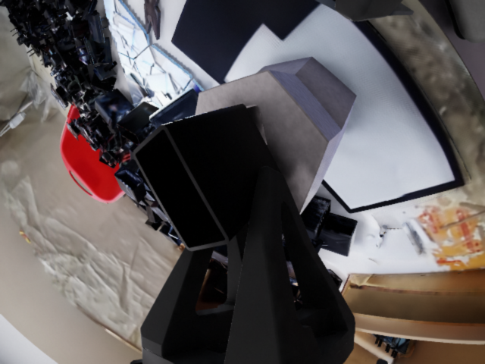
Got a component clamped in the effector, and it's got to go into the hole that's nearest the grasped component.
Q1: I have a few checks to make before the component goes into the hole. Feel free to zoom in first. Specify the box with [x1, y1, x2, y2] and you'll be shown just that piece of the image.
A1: [140, 50, 320, 230]
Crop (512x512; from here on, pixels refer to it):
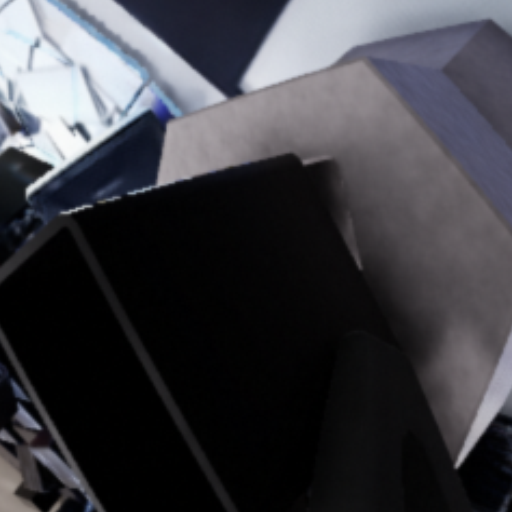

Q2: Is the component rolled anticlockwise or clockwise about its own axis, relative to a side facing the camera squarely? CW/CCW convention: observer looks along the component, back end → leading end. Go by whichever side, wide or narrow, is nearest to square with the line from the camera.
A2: Clockwise

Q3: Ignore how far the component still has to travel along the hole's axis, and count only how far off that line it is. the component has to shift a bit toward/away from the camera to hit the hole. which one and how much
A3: away, 2.9 mm

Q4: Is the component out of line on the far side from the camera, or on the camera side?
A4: On the camera side, 2.9 mm.

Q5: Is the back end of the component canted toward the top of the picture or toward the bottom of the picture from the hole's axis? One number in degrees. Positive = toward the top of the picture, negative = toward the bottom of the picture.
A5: -3.7

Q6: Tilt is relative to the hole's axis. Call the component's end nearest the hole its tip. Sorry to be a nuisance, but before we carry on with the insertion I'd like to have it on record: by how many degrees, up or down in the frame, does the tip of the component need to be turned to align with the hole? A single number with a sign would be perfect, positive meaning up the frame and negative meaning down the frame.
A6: -3.7°

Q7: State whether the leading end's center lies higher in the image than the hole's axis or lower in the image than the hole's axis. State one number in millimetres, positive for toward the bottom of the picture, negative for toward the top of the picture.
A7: -0.4

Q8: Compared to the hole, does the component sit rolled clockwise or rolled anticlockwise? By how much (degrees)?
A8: Anticlockwise, 16.1 deg

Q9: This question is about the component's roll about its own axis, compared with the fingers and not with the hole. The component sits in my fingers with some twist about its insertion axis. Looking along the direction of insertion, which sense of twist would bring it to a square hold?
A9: Clockwise

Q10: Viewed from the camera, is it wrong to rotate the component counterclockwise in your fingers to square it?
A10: Yes
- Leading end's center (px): [305, 287]
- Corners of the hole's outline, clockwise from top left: [217, 182], [336, 152], [389, 407], [272, 410]
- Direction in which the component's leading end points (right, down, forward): [0.48, -0.38, 0.79]
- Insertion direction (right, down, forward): [0.51, -0.32, 0.80]
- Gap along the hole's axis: 3.0 mm
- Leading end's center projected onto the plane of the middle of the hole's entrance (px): [313, 283]
